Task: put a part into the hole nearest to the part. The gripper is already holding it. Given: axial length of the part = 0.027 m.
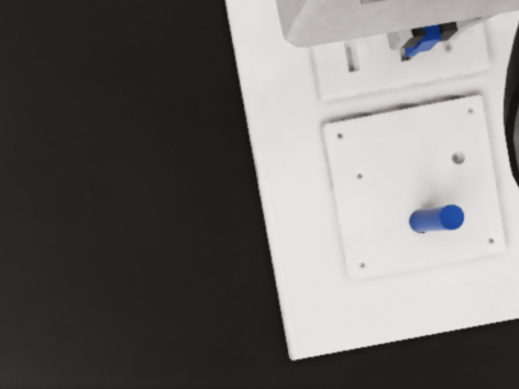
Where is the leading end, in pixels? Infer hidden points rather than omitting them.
(409,44)

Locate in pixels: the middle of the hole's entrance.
(406,46)

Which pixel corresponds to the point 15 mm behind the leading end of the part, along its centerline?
(420,32)

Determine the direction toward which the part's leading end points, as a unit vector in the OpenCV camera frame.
[-0.01, 0.02, 1.00]

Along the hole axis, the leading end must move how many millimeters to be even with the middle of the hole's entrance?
10.0 mm

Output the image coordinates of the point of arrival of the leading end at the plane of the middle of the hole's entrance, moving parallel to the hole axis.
(403,49)

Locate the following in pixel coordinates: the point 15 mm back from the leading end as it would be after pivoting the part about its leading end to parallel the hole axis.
(420,34)

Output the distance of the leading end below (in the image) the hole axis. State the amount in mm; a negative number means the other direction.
2.3

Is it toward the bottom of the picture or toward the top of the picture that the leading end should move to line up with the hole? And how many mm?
2.3 mm up

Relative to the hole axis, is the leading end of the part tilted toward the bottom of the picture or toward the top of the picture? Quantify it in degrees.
4 degrees down

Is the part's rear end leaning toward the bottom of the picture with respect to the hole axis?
No
